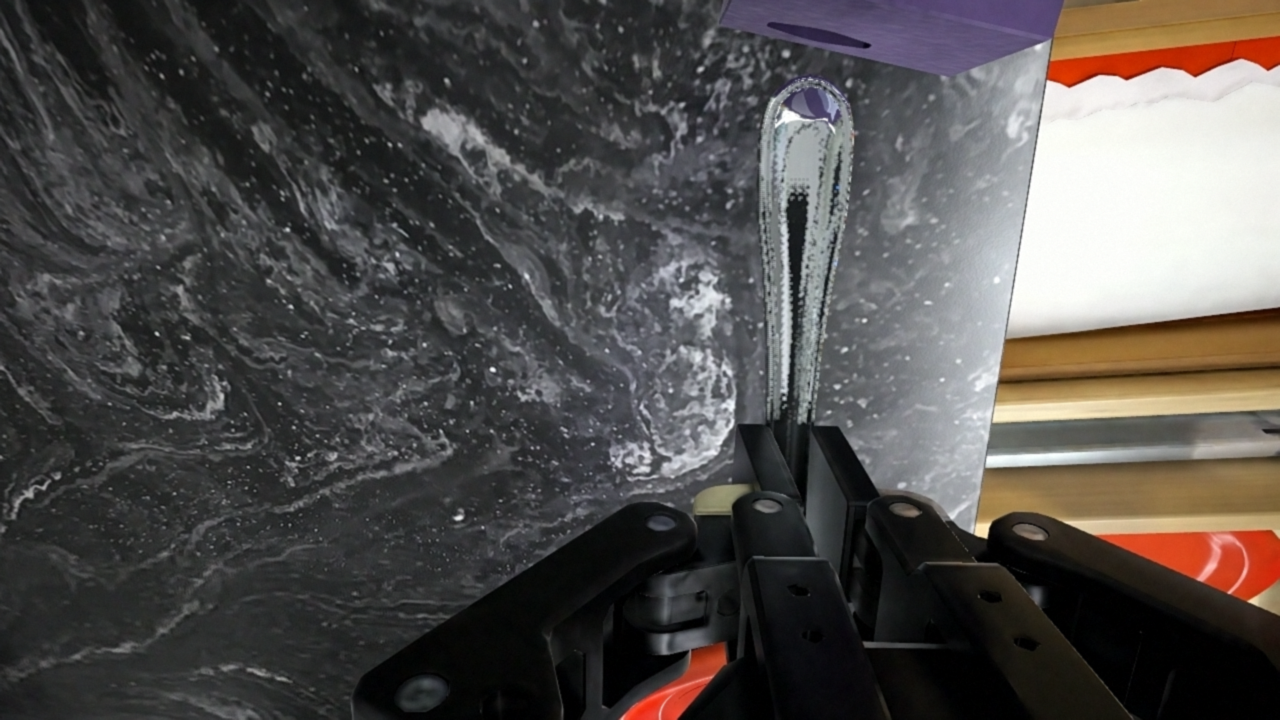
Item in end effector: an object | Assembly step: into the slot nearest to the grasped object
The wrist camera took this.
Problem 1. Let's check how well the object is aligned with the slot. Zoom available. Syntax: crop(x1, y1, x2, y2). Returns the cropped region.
crop(450, 0, 920, 470)
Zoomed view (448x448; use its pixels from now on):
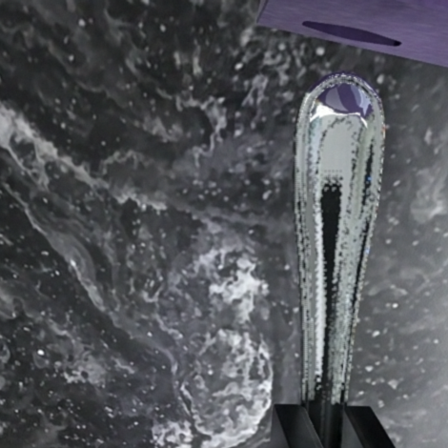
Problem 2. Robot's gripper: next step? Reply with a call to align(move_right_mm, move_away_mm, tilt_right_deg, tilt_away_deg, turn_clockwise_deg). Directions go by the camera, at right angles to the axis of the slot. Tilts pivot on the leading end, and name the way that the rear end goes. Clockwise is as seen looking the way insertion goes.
align(0.0, 1.6, -11, 4, 0)
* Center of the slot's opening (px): [351, 33]
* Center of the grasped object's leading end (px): [342, 72]
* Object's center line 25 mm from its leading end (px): [336, 187]
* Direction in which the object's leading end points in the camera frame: [0.02, -0.99, -0.13]
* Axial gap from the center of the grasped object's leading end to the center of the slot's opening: 0.8 cm
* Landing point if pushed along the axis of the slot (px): [352, 32]
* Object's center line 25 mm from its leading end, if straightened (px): [314, 185]
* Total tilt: 12°
